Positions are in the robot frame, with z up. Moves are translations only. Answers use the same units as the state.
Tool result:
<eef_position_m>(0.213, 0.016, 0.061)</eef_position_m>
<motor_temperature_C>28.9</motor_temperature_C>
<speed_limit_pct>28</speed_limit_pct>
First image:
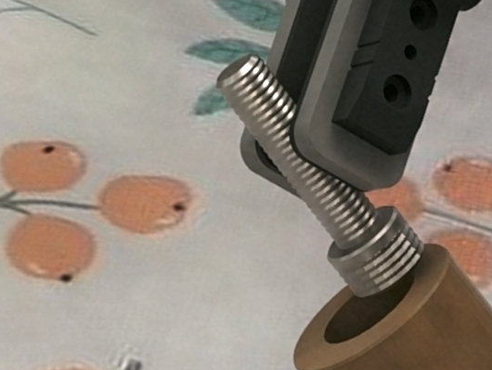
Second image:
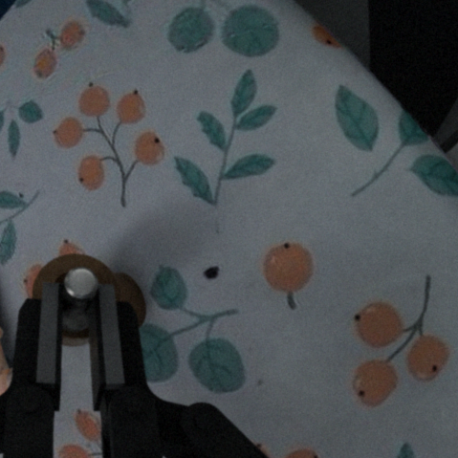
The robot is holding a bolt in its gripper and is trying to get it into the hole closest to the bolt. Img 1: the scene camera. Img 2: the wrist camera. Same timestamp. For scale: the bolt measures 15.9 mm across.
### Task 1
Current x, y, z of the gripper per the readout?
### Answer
(0.213, 0.016, 0.061)
